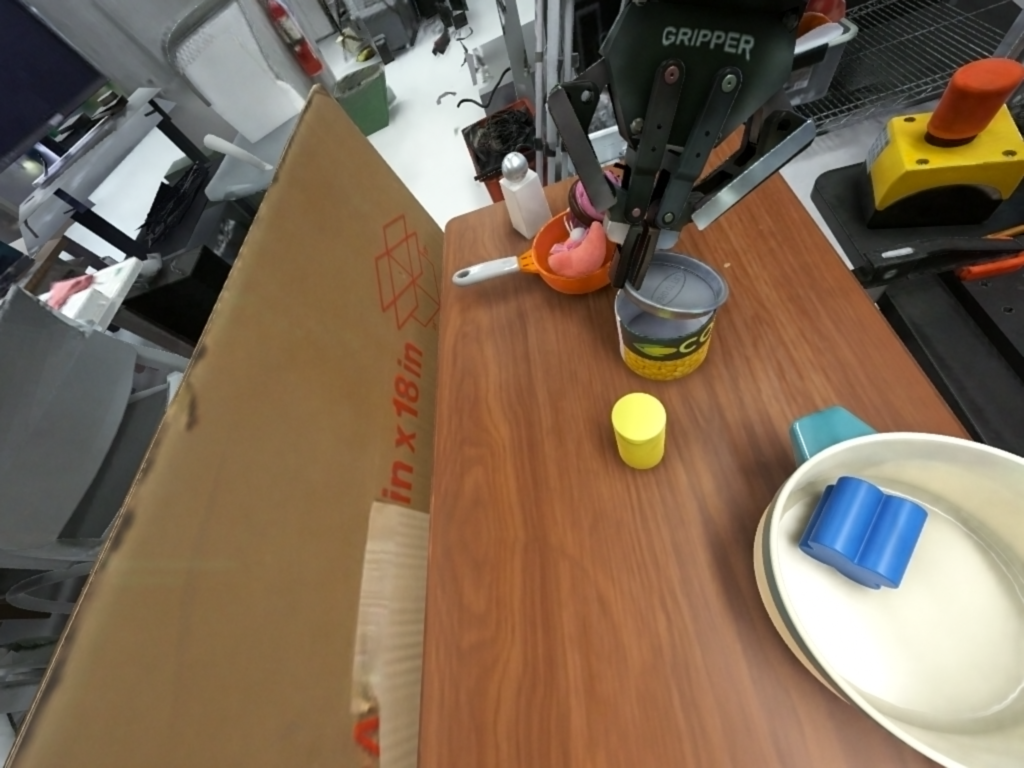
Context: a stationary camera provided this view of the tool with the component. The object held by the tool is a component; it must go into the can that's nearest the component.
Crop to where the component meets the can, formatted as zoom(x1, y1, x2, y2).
zoom(570, 220, 780, 430)
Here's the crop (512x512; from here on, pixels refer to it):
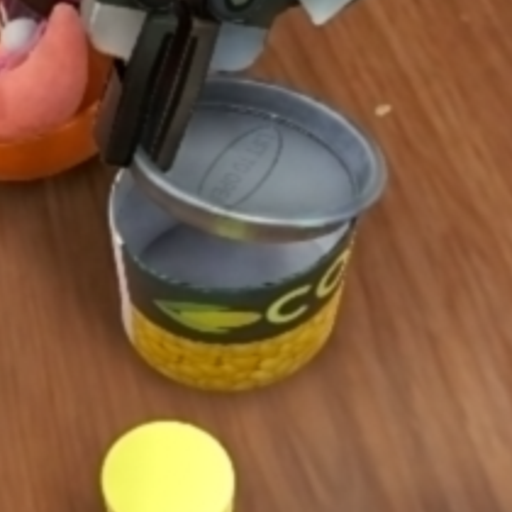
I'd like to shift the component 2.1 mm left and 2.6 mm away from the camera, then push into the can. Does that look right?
No. Swing the component's back end 16.3° left and 16.9° toward the camera, pivoting on its bottom. Then make that move, and guide it straight in.
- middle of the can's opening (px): (230, 195)
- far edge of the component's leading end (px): (232, 113)
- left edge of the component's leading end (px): (124, 151)
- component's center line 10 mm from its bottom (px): (253, 139)
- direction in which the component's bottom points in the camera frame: [-0.03, 0.67, 0.74]
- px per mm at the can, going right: 3.9
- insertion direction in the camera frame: [0.31, 0.47, 0.83]
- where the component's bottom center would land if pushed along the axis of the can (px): (238, 202)
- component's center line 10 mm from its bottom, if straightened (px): (241, 146)
